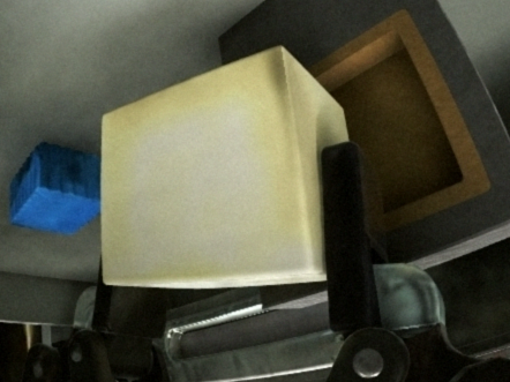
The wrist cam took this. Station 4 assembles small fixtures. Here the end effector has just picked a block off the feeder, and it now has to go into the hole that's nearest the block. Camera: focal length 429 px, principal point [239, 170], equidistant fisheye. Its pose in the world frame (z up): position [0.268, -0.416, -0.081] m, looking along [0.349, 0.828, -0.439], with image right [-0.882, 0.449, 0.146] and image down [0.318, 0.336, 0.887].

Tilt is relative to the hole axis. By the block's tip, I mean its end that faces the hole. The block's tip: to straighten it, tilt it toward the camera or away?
Toward, by 13°.
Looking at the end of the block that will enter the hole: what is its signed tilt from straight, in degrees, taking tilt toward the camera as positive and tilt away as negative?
-13°
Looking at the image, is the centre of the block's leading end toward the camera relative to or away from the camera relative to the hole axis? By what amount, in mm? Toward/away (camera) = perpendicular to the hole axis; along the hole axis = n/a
away, 10 mm
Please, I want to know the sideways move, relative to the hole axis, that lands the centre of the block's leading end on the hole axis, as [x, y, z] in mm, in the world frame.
[-22.5, -7.0, -11.6]
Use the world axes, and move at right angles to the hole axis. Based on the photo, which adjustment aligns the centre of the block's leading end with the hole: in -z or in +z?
-z
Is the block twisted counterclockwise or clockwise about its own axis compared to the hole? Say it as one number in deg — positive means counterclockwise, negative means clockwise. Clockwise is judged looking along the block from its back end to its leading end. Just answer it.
-10
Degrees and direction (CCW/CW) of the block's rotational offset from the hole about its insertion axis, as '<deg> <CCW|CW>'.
10 CW
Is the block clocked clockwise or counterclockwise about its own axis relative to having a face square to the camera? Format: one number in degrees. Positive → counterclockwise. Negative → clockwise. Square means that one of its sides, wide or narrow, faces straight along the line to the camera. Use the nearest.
24
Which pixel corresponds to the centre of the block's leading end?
[267, 205]
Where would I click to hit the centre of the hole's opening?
[341, 142]
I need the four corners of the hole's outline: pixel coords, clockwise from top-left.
[254, 116], [398, 26], [464, 179], [281, 255]
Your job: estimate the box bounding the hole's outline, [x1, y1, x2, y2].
[254, 26, 464, 255]
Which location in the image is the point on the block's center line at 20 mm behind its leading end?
[229, 193]
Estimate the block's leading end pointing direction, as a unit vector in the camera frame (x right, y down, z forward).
[0.52, 0.21, 0.83]
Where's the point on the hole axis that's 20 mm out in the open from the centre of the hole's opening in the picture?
[300, 119]
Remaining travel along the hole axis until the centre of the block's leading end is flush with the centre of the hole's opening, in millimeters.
9 mm
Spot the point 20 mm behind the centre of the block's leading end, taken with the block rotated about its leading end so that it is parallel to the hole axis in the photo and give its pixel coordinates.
[216, 191]
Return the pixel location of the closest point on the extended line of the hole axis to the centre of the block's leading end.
[325, 133]
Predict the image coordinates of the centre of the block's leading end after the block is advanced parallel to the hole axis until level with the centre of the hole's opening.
[286, 210]
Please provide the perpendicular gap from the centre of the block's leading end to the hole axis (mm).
26 mm
